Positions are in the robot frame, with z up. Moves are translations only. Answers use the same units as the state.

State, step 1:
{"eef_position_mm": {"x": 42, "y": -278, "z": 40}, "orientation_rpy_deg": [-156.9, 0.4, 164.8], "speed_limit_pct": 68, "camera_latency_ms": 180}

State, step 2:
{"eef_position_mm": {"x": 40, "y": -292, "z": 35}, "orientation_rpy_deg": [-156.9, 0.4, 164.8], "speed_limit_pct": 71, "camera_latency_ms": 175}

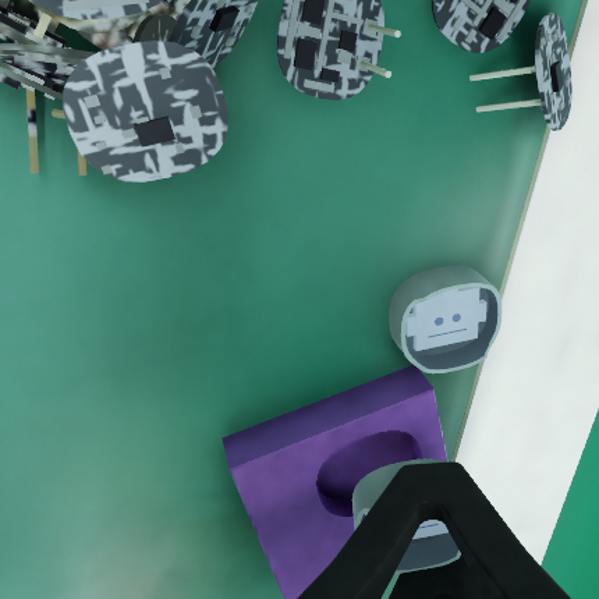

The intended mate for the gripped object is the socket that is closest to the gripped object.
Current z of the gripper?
35 mm
